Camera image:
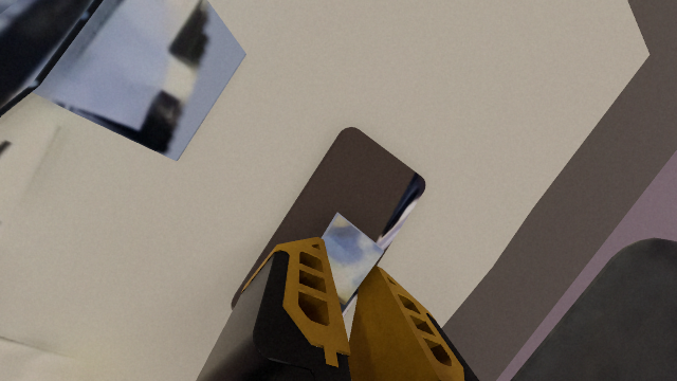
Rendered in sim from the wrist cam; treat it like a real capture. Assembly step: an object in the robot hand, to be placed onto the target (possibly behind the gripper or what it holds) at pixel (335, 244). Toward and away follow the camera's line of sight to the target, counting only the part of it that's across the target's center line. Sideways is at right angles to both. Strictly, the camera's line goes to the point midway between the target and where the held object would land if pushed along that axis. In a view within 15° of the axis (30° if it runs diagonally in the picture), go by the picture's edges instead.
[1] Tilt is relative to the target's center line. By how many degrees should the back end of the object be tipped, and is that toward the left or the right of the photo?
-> 5°, toward the right.

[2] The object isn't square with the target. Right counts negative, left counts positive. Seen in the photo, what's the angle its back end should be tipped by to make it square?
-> -5°

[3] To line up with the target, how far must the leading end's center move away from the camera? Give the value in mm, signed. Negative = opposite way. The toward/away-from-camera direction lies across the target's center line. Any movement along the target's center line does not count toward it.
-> -3

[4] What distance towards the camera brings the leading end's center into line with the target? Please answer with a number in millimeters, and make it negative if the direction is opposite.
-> 3
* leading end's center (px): (340, 259)
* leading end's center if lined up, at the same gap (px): (340, 253)
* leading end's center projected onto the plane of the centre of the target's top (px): (335, 249)
